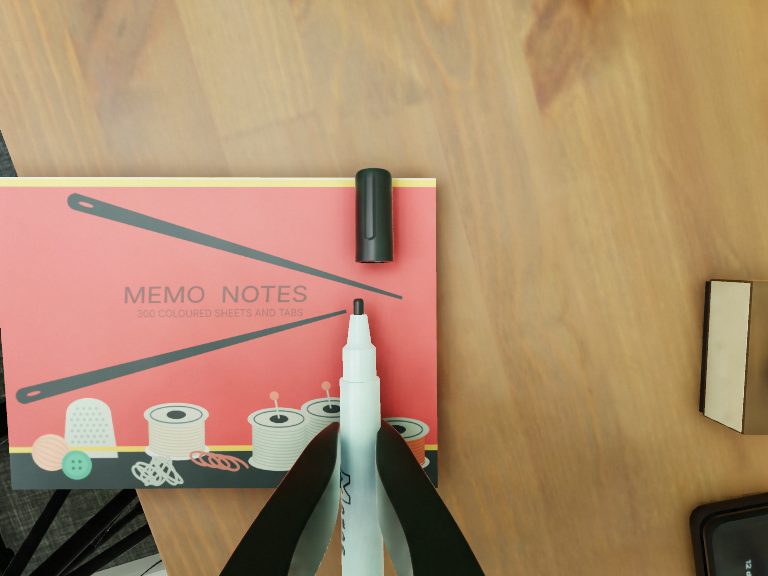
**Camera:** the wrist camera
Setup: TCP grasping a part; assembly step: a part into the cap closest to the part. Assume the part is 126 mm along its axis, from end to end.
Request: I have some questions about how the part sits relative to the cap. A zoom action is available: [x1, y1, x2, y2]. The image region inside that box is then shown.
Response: [280, 240, 440, 400]
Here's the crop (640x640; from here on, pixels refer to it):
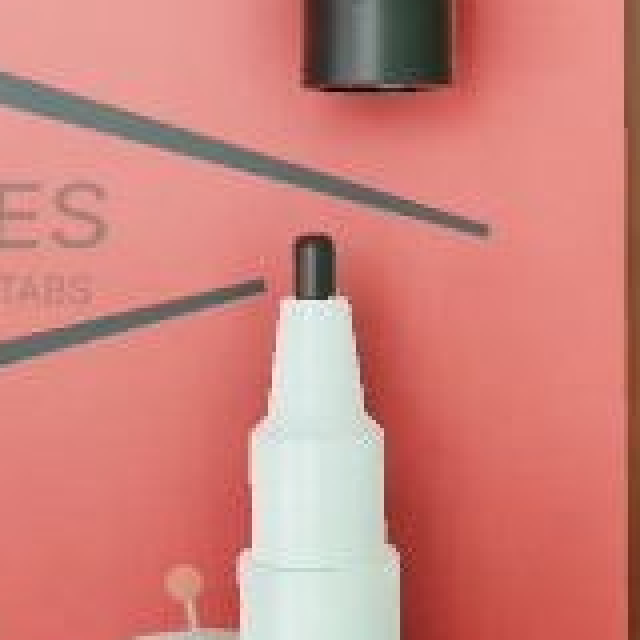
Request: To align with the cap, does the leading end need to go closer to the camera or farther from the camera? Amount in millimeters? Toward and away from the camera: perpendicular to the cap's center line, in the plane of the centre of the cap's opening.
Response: Can't tell exactly from this view: probably between 4.0 mm farther and 32.0 mm farther. I'd look again from closer, or from another side.
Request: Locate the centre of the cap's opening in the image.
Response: [378, 89]
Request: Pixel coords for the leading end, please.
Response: [313, 233]
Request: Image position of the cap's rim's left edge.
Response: [315, 89]
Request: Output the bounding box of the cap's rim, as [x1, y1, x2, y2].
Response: [316, 85, 440, 92]
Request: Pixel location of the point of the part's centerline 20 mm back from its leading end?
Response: [317, 453]
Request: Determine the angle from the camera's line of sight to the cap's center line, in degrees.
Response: 87
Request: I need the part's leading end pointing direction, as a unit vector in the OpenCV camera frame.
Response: [-0.02, -1.00, 0.03]
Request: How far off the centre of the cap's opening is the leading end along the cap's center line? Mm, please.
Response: 13.6 mm
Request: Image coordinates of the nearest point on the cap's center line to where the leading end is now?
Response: [379, 228]
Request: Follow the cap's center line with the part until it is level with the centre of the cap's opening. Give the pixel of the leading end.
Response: [312, 85]
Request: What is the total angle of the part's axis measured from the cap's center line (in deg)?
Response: 3
